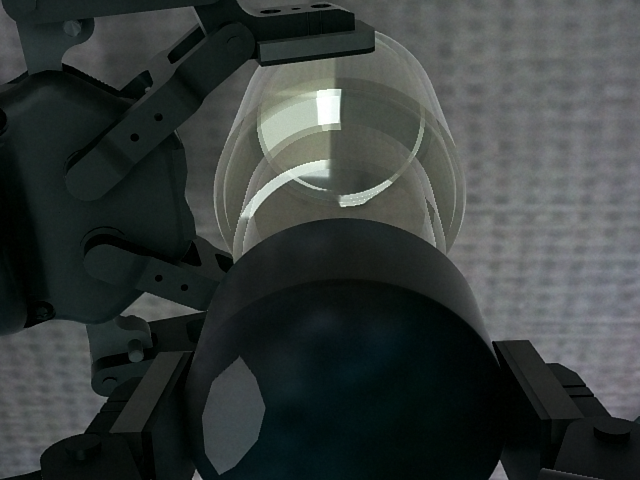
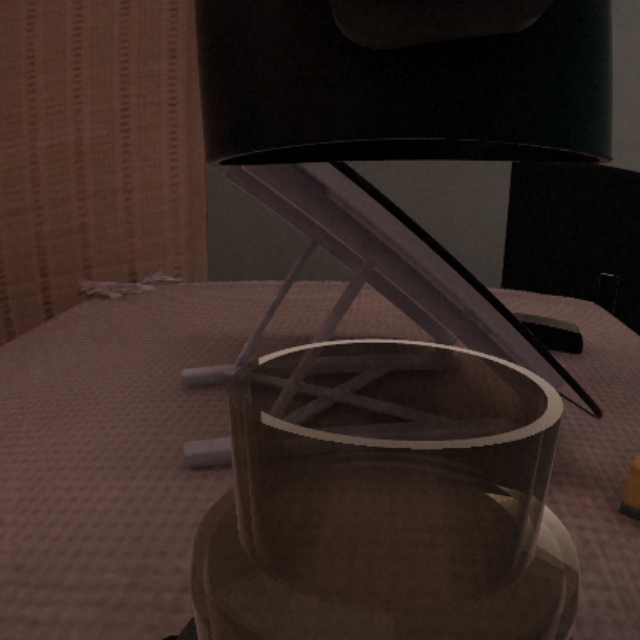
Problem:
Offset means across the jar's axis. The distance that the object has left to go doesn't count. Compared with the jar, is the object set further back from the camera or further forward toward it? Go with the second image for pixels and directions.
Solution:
Further back

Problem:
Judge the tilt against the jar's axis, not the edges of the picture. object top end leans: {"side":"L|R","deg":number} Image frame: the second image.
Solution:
{"side":"L","deg":4}

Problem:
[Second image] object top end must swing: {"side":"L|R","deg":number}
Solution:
{"side":"R","deg":4}

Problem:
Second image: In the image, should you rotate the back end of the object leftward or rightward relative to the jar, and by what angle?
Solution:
Rightward, 4°
